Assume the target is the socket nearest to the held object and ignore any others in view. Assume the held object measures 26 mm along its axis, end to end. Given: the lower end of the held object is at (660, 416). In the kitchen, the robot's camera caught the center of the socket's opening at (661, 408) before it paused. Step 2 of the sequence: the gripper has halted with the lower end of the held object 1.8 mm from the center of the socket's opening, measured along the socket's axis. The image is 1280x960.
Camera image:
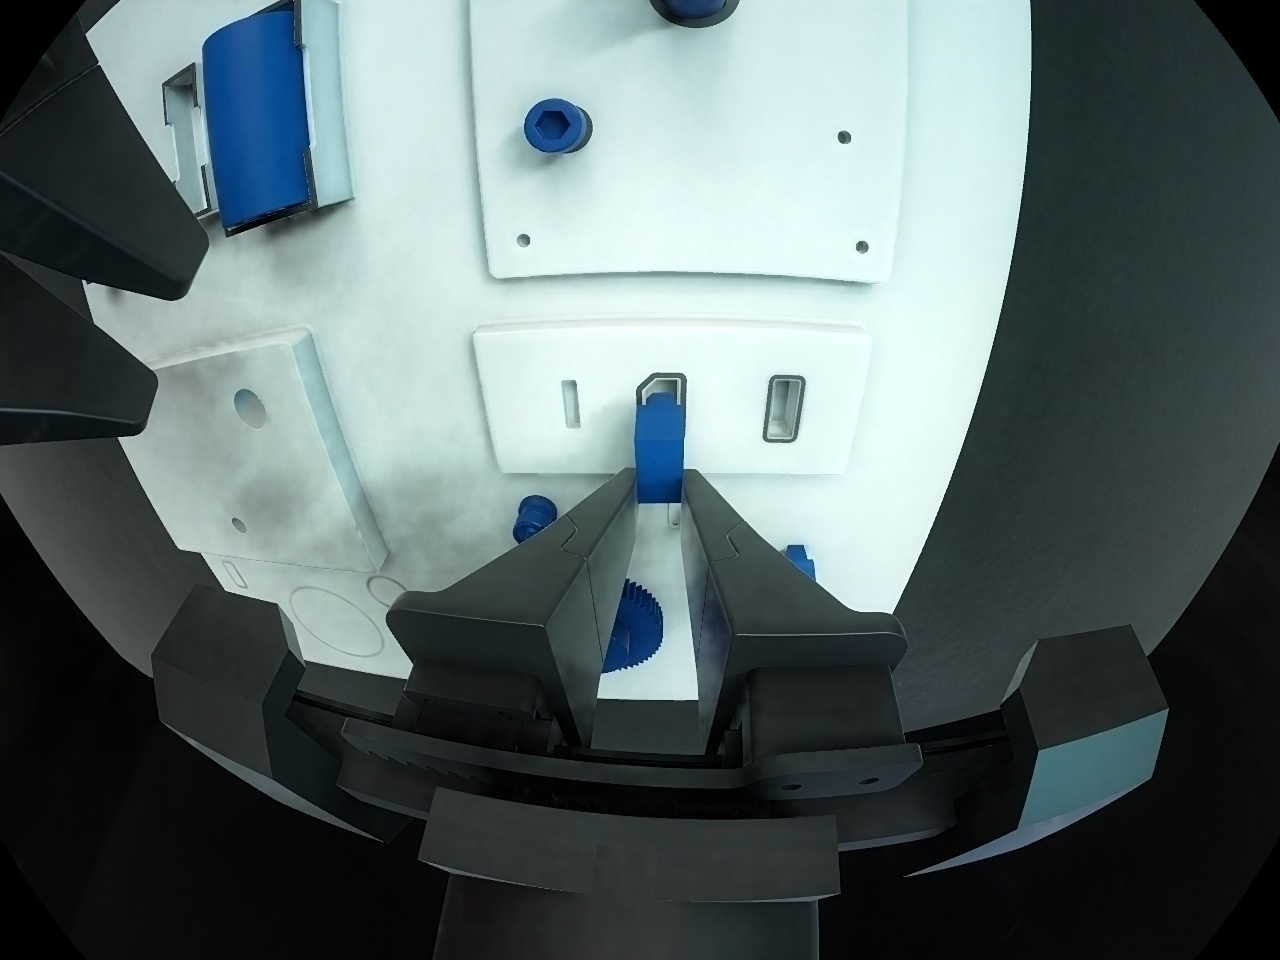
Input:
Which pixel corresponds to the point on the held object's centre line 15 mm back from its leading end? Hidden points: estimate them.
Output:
(660, 446)

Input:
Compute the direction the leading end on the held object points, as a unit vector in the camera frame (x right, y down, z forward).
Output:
[0.03, -0.65, 0.76]

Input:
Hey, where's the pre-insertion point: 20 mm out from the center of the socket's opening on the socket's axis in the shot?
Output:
(661, 443)

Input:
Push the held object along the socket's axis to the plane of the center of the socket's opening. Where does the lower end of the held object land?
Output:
(660, 413)

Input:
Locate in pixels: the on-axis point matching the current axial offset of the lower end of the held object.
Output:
(661, 411)

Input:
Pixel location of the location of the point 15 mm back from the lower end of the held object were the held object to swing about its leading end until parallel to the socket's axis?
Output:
(659, 443)

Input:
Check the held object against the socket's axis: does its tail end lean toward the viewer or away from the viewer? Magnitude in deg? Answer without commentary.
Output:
4.5° away

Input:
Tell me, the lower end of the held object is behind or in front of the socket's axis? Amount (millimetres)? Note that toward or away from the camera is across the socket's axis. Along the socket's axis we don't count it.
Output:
1.8 mm behind

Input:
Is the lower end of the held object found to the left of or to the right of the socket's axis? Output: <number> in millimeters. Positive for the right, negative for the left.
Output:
-0.3
